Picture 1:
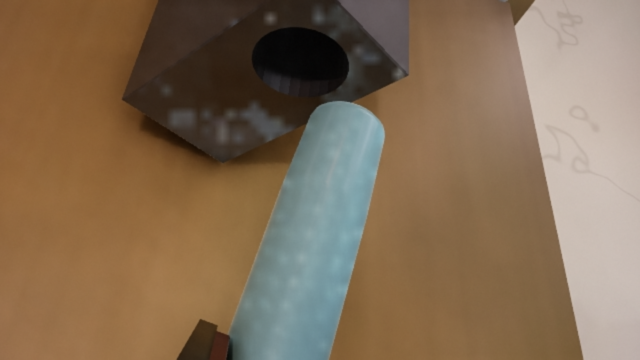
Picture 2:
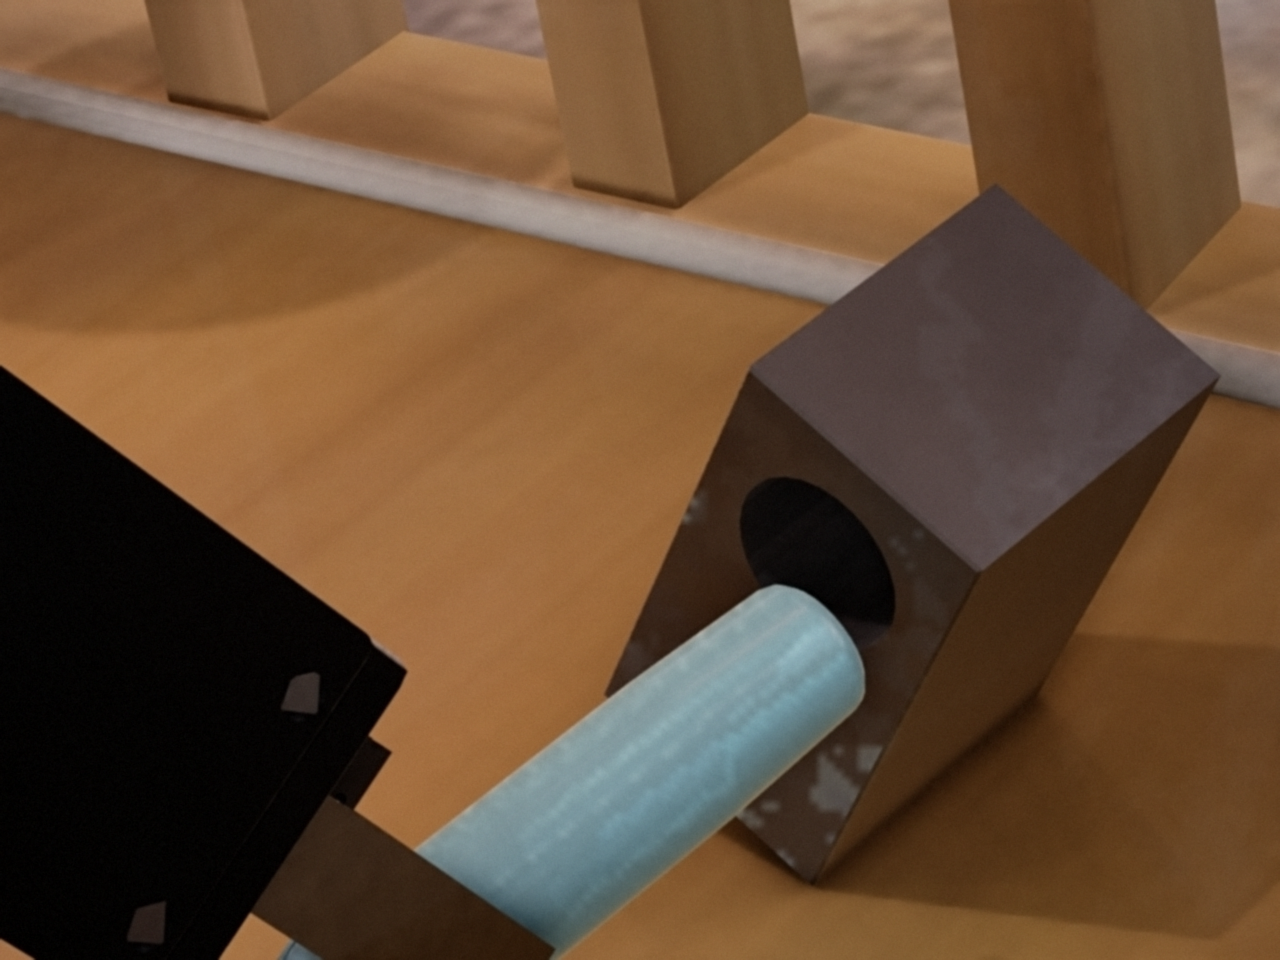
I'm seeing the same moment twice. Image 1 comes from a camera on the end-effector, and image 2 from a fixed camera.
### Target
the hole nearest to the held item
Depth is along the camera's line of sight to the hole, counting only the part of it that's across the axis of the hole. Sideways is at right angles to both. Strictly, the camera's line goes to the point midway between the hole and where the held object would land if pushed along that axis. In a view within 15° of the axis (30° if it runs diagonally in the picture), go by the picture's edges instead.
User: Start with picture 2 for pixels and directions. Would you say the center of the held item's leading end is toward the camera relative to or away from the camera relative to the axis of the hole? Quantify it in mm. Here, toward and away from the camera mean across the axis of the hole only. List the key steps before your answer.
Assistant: Picture 2: leading end at (821, 638), hole at (816, 564)
Picture 1: leading end at (349, 120), hole at (300, 64)
Let g be the gap along the axis, d the offset away from picture 2's camera, and s the offset downward in picture 2
s ≈ 8.0 mm
In picture 2 it looks 5.4 mm out along the axis: 0.8 g + 0.6 d = 5.4
In picture 1 it looks 14.6 mm across the axis (right is positive): -0.84 d + 0.54 s = 14.6
Solving: g = 15.9 mm, d = -12.2 mm
Final answer: Toward, 12.2 mm

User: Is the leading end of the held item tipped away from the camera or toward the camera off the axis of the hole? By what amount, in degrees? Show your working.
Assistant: If it were straight, the held item would be seen about 54° from end-on
It's seen about 66° from end-on
Its tail end leans 66 - 54 = 12° away from the camera, so its leading end points toward the camera
Final answer: Toward, 12 deg

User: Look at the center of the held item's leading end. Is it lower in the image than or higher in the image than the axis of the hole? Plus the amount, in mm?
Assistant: Lower, 8.0 mm
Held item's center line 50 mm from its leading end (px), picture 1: (291, 305)
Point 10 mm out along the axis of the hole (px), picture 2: (769, 601)
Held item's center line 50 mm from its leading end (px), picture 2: (535, 866)
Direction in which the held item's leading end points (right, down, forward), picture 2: [0.73, -0.55, 0.41]
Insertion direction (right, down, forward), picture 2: [0.65, -0.49, 0.59]
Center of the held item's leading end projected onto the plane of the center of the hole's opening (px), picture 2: (898, 576)
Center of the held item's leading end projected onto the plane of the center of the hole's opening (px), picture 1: (353, 73)
